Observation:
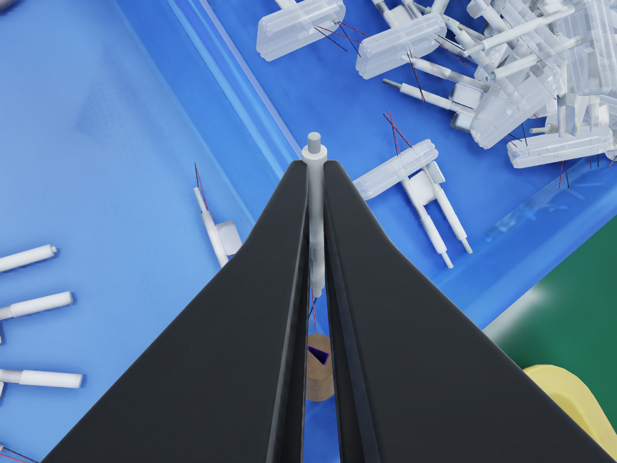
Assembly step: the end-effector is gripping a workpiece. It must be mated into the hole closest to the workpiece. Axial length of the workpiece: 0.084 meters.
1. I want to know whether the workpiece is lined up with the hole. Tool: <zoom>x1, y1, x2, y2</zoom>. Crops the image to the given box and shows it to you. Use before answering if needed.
<zoom>270, 280, 370, 380</zoom>
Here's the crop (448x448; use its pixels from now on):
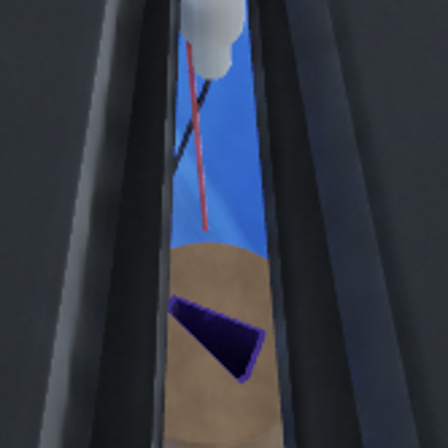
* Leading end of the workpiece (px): (181, 221)
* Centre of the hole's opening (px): (207, 339)
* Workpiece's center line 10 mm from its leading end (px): (178, 157)
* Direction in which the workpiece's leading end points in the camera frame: [0.03, 0.64, 0.77]
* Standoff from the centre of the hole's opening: 3 mm
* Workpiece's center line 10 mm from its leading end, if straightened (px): (178, 155)
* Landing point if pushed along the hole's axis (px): (182, 238)
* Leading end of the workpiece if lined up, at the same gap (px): (207, 322)
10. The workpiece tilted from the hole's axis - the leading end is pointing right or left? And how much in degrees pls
0 degrees
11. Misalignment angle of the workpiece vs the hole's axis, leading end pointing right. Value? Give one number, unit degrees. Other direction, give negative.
0
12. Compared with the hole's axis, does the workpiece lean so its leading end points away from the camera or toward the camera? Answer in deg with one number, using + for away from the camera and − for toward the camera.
1
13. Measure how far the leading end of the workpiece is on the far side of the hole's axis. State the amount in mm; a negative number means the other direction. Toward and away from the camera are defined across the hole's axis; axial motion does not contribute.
8
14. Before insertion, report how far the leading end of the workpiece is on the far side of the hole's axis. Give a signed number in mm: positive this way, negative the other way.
8
